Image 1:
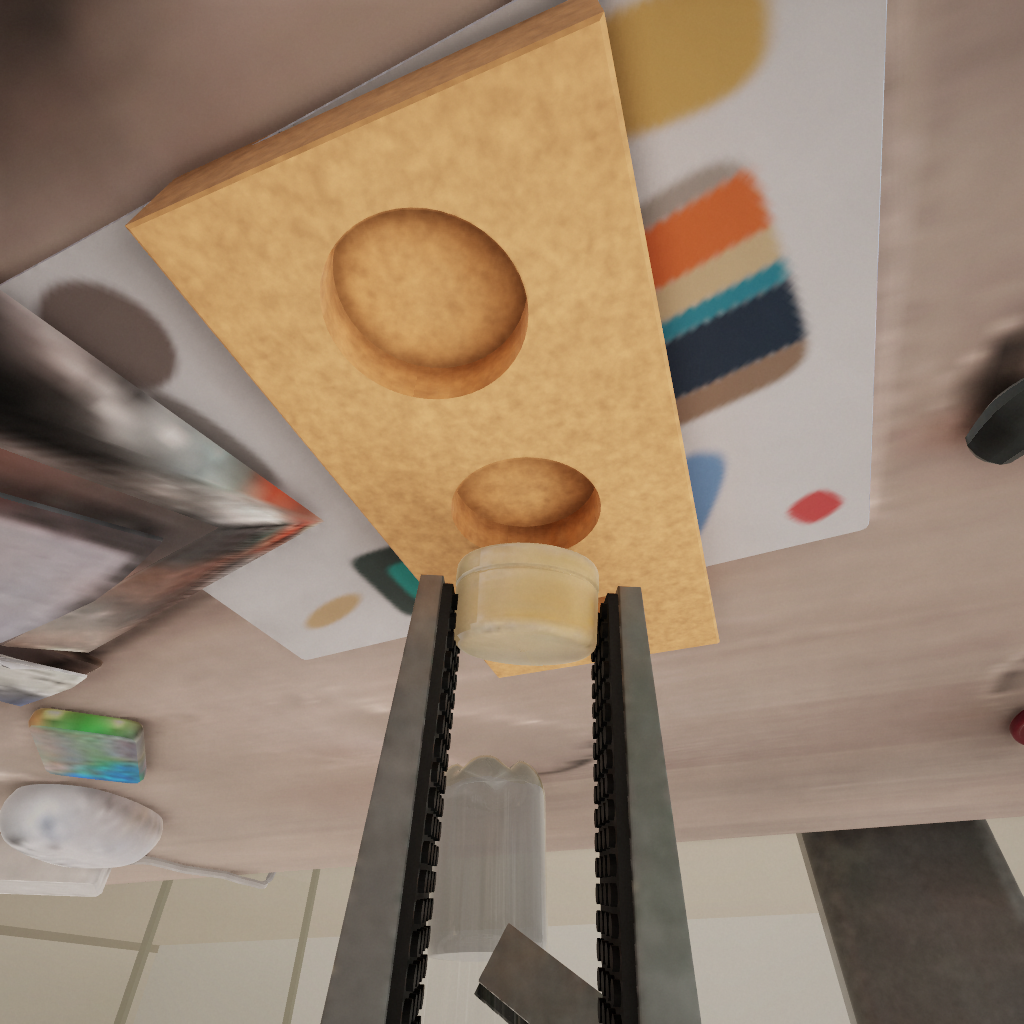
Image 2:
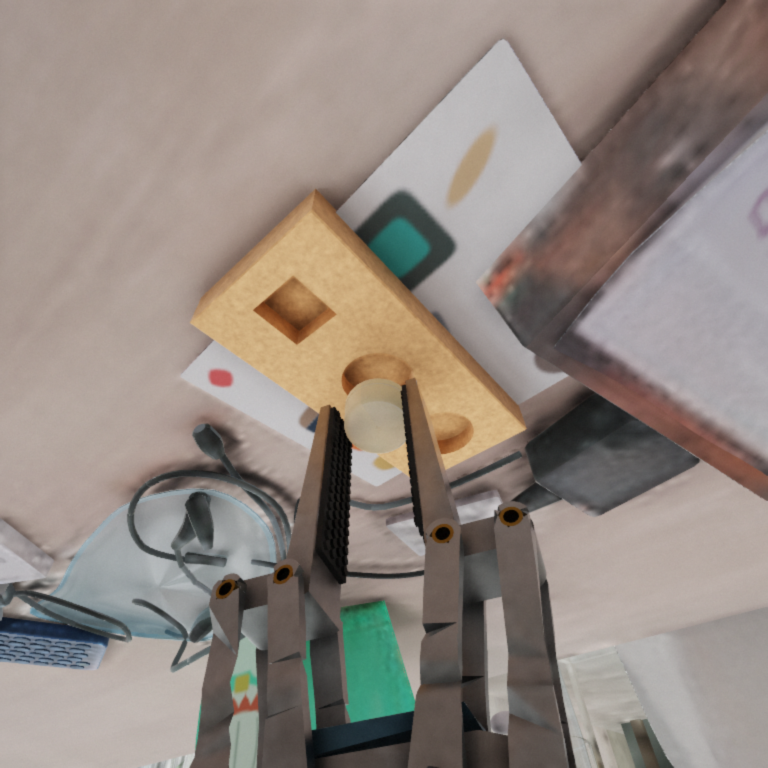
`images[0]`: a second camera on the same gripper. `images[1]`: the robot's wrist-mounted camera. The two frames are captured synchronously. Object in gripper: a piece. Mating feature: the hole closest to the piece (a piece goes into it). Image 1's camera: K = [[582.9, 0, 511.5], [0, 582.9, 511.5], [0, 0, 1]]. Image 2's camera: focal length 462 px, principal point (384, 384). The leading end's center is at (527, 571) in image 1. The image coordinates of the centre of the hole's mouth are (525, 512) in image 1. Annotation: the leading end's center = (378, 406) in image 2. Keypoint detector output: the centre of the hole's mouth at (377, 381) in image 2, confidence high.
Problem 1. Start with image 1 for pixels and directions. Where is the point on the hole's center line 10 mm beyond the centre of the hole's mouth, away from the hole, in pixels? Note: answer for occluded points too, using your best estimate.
(526, 545)
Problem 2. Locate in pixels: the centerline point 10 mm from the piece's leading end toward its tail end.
(525, 616)
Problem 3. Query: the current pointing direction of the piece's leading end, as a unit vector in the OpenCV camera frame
[0.05, -0.88, 0.47]
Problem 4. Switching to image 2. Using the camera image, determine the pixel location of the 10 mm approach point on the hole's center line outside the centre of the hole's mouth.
(378, 395)
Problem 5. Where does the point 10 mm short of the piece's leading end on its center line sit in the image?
(378, 418)
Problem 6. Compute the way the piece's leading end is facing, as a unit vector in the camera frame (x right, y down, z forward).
[0.00, -0.49, 0.87]
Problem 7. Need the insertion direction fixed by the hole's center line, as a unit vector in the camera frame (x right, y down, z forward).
[-0.04, -0.68, 0.73]
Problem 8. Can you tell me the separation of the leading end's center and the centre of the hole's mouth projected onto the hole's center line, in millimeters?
17
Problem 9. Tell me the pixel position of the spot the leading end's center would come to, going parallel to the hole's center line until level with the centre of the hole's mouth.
(377, 381)
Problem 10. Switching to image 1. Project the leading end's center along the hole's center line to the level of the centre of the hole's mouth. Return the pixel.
(526, 512)
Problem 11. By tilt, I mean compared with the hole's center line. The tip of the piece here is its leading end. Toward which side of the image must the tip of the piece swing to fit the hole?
Left
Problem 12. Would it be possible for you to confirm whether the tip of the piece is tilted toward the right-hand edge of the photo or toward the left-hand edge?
It is tilted toward the right-hand edge.
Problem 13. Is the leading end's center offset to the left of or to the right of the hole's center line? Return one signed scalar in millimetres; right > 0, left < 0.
0
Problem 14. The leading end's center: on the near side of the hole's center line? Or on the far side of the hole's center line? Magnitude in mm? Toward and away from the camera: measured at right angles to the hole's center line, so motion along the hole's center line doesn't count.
0 mm
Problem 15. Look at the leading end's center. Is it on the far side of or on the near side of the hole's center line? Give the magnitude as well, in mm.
0 mm
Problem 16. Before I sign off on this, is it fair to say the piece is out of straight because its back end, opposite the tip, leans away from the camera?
Yes
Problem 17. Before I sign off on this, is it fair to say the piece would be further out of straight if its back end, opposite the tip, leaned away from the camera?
Yes
